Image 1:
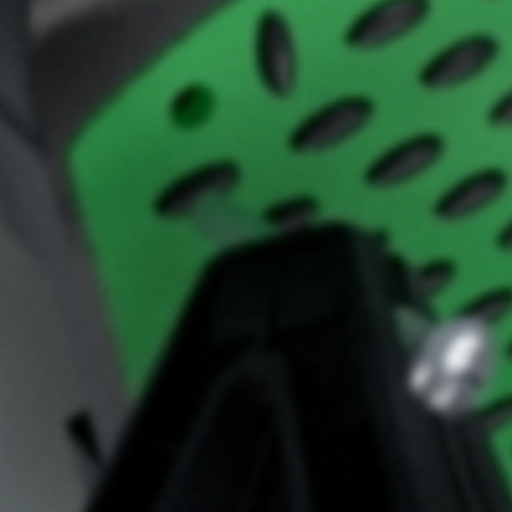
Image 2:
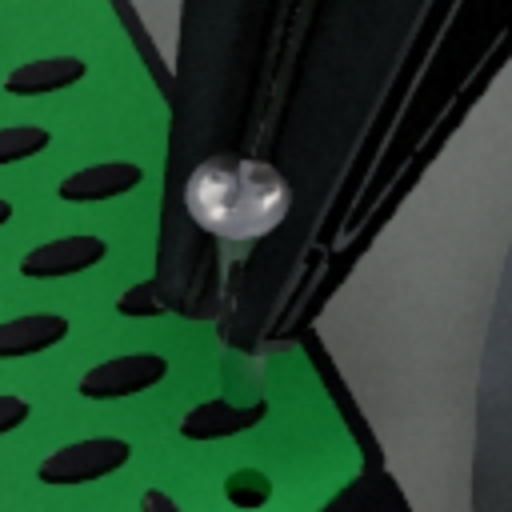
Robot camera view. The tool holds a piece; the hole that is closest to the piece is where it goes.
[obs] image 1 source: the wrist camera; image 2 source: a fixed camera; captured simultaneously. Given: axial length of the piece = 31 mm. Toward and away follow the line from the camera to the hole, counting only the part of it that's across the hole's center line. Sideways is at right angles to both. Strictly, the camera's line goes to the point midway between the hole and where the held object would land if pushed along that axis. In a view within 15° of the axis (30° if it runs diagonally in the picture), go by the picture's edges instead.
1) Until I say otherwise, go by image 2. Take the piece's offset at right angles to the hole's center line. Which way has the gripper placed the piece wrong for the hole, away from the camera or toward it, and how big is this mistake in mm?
Away from the camera, 7 mm.

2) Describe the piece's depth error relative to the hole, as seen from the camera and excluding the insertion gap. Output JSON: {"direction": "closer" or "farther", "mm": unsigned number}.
{"direction": "farther", "mm": 7}

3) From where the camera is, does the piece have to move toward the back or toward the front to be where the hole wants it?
front

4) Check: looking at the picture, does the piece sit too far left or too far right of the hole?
Too far left

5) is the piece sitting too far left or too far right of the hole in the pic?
too far left

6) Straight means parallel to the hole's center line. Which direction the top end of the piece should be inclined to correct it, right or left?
It should be inclined to the right.

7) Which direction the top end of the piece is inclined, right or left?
It is inclined to the left.

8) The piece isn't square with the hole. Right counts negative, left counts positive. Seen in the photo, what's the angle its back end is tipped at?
3°

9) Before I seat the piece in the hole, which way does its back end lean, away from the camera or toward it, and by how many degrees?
Toward the camera, by 7 degrees.

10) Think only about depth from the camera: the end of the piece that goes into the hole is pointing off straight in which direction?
Away from the camera

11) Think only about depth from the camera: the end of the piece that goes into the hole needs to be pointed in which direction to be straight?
Toward the camera
